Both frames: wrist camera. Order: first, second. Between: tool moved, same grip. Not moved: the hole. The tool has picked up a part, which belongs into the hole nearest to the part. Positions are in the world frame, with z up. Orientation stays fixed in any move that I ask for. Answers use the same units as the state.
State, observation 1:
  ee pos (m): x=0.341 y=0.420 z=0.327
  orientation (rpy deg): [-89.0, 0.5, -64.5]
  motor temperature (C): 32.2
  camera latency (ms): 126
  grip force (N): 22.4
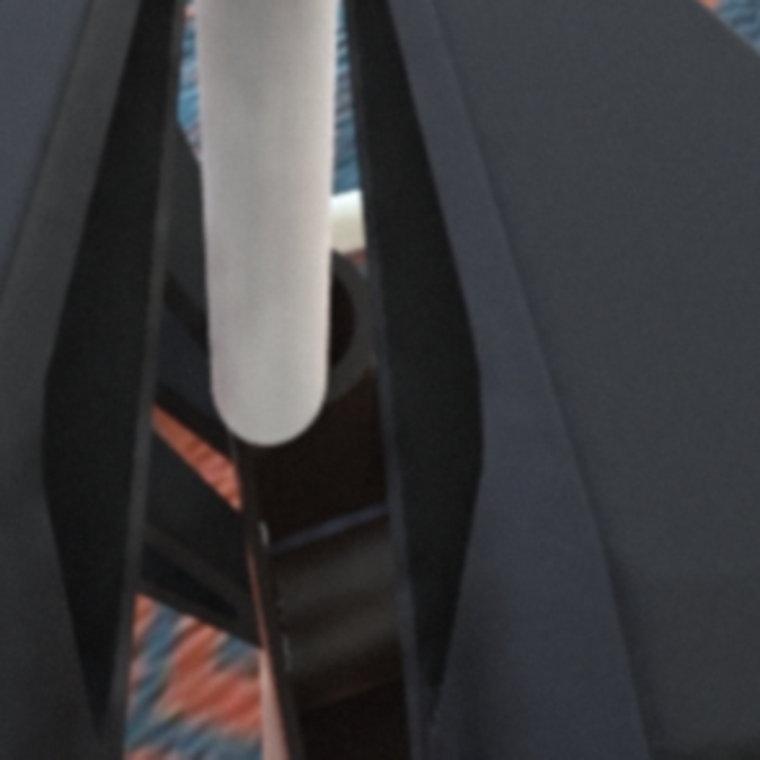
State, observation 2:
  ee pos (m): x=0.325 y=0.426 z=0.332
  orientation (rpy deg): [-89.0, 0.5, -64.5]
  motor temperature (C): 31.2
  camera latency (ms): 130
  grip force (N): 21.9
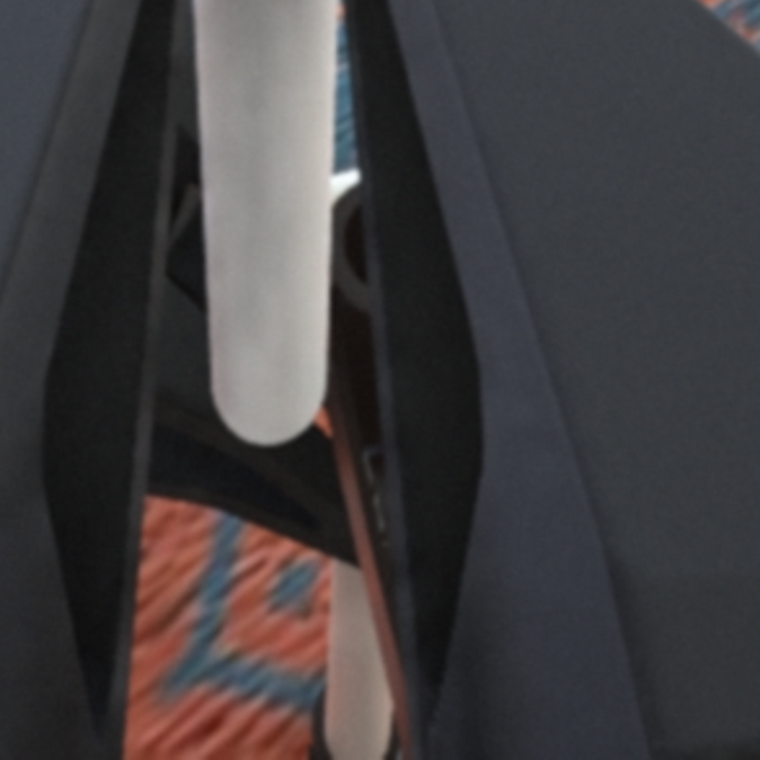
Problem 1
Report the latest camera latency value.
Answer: 130 ms
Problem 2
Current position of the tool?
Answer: x=0.325 y=0.426 z=0.332
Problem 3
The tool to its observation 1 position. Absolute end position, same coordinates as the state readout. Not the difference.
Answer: x=0.341 y=0.420 z=0.327
